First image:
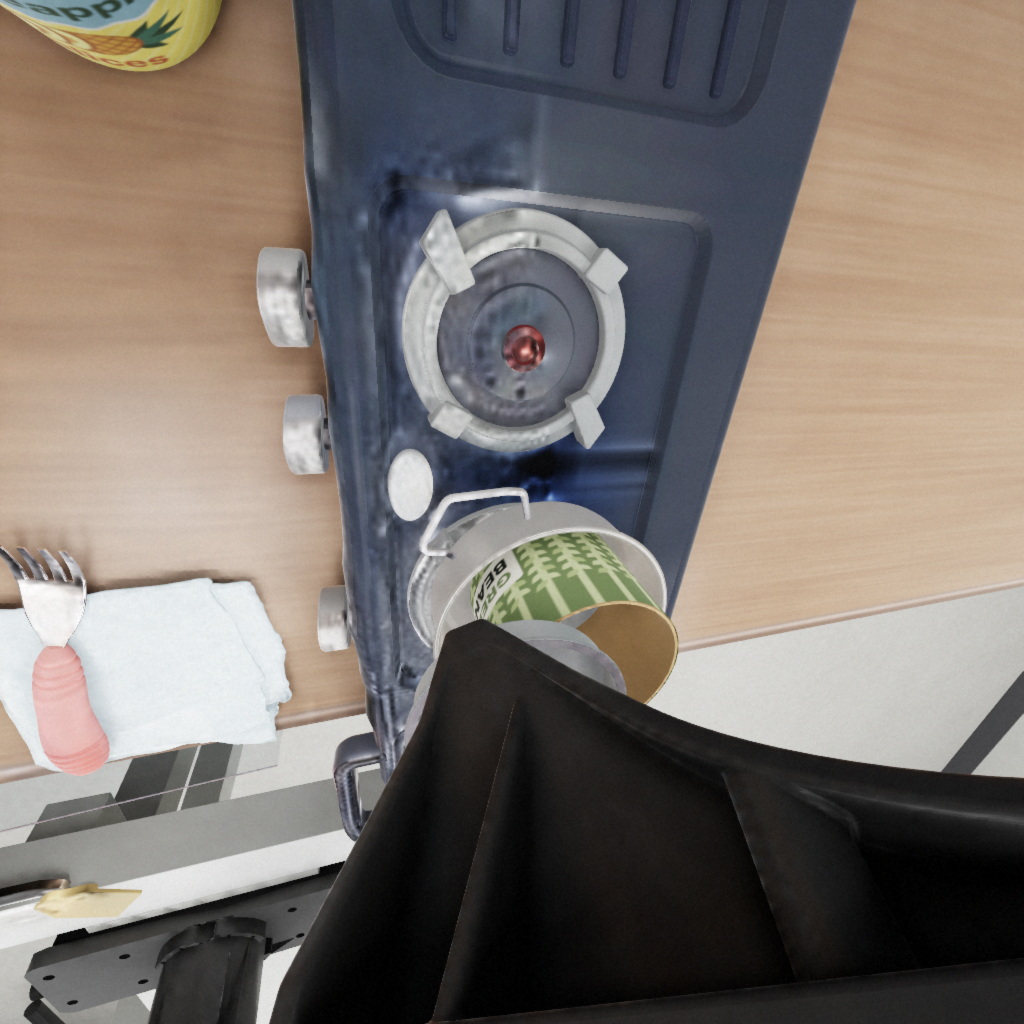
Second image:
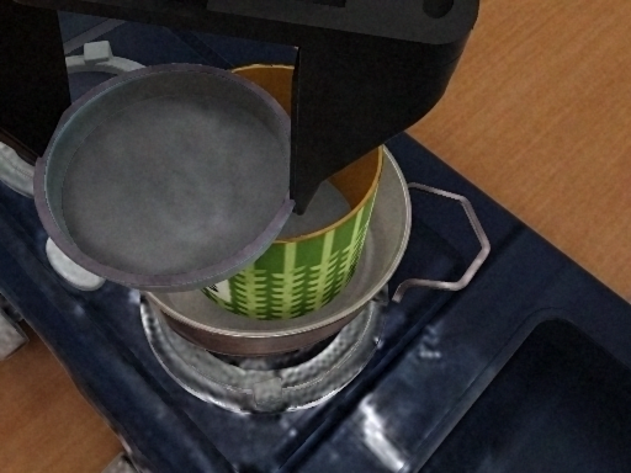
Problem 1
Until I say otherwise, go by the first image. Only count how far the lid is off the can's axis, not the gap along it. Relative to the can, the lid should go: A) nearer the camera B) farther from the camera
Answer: B
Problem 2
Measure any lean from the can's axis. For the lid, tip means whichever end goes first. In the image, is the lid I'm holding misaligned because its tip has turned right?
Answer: Yes
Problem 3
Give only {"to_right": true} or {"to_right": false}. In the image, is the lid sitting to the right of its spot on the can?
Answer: {"to_right": false}
